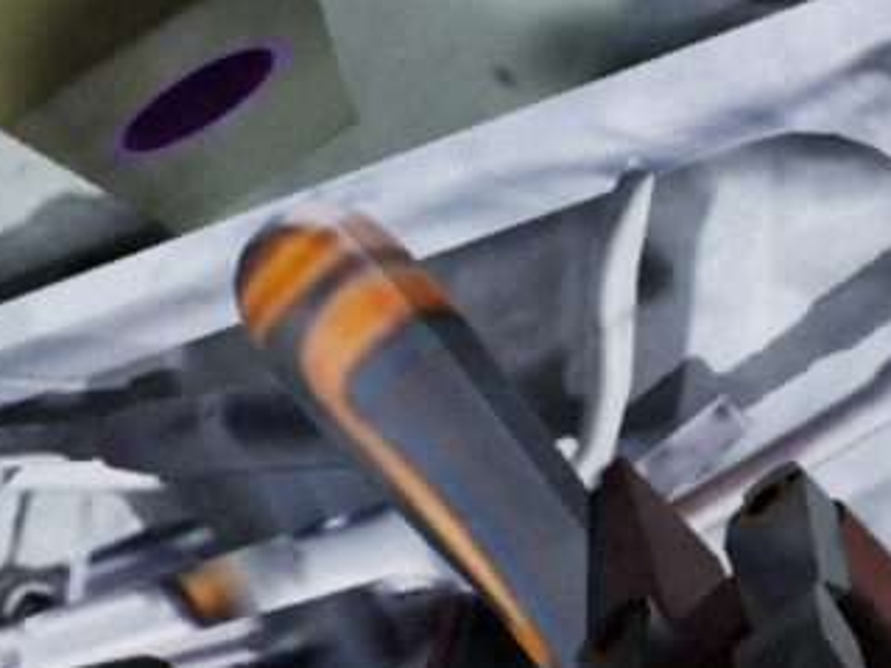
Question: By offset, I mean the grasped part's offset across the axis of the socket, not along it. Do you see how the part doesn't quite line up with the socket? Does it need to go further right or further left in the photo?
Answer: It needs to go further right.
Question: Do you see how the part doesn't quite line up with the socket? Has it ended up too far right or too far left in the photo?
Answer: It's ended up too far left.
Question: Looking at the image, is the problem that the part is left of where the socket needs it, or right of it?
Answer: It's left of it.
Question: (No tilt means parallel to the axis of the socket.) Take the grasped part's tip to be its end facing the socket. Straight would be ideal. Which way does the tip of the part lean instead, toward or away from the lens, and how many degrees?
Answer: Away from the lens, 4°
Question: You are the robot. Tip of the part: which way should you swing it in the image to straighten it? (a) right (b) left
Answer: a
